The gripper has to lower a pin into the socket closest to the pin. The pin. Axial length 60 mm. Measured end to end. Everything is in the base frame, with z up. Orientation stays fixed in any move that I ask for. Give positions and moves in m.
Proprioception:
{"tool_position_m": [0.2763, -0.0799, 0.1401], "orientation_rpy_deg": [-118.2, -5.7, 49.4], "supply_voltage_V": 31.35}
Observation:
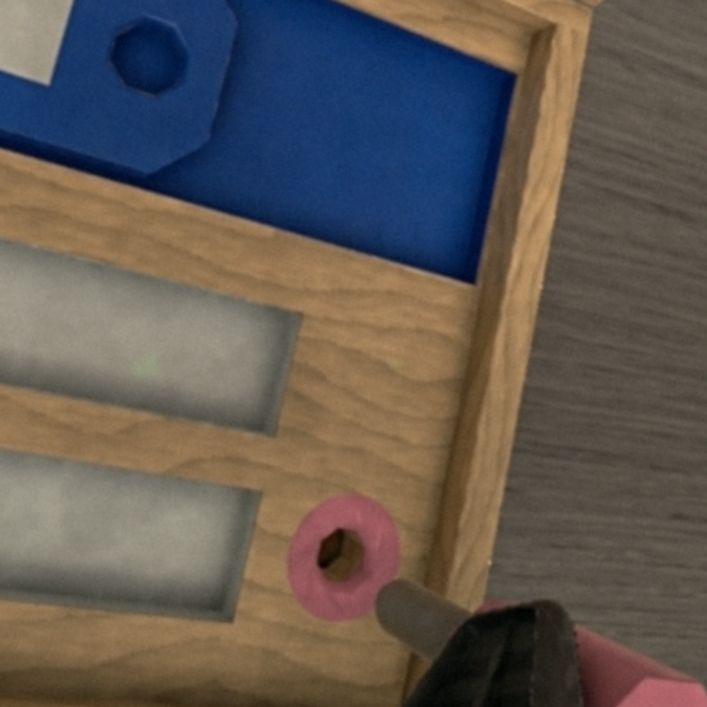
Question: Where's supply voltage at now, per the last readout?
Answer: 31.35 V

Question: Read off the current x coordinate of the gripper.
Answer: 0.2763

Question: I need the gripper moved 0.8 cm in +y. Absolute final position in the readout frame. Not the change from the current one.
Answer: [0.2763, -0.0719, 0.1401]
